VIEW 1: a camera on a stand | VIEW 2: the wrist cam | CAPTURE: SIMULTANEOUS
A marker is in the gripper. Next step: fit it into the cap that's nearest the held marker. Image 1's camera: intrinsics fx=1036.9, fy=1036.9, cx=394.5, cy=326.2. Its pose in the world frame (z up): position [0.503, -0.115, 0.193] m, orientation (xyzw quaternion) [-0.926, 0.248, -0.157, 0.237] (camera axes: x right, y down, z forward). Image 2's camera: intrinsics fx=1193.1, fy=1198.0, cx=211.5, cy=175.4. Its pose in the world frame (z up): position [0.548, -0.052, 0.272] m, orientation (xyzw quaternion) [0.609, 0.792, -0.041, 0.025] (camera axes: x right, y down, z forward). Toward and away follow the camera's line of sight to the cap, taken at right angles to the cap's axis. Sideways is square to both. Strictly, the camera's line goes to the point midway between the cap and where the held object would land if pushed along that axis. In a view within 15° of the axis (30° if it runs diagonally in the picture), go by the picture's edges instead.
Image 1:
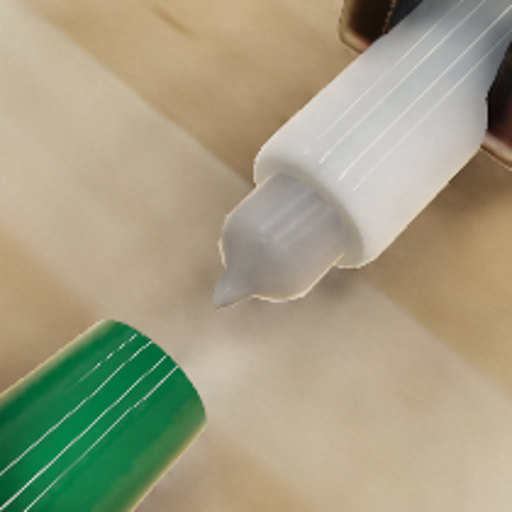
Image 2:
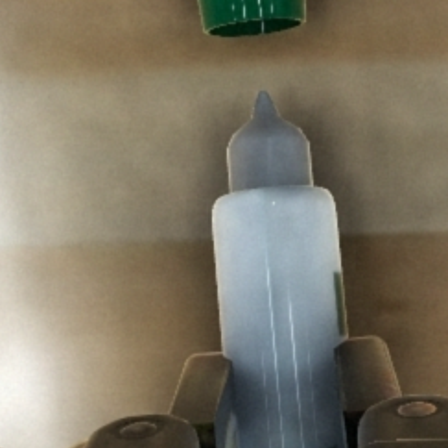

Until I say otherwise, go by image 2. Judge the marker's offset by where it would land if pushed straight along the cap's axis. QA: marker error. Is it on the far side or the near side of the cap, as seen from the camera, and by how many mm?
Near side, 1.7 mm
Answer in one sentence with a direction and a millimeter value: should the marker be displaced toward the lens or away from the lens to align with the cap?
It should be displaced 1.7 mm away from the lens.
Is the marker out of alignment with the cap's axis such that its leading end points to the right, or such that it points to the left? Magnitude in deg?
1° right
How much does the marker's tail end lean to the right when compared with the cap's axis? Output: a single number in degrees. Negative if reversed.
-1
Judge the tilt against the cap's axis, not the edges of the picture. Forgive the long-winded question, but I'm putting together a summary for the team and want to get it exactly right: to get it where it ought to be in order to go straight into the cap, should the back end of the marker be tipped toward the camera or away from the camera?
Away
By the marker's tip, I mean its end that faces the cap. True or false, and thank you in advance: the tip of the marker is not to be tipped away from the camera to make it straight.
True
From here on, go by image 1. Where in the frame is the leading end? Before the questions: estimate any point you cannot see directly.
x=214, y=306
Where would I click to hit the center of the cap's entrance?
x=152, y=375
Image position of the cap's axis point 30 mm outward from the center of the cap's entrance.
x=334, y=206
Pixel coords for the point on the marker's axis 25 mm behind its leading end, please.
x=363, y=159
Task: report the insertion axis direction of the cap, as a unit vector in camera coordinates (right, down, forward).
[-0.59, 0.63, -0.51]
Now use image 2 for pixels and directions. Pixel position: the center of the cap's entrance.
x=254, y=27
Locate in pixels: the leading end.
x=262, y=91
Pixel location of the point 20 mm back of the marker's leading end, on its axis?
x=274, y=229
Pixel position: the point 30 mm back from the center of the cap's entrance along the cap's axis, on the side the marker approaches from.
x=275, y=232
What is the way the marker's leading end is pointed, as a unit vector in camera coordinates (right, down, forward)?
[-0.08, -0.98, 0.16]
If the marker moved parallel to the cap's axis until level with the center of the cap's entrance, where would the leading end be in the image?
x=256, y=25
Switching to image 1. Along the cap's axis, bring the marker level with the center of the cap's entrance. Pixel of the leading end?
x=149, y=365
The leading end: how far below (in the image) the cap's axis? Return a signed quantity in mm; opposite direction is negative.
-0.9
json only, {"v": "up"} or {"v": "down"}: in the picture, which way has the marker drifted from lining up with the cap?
{"v": "up"}
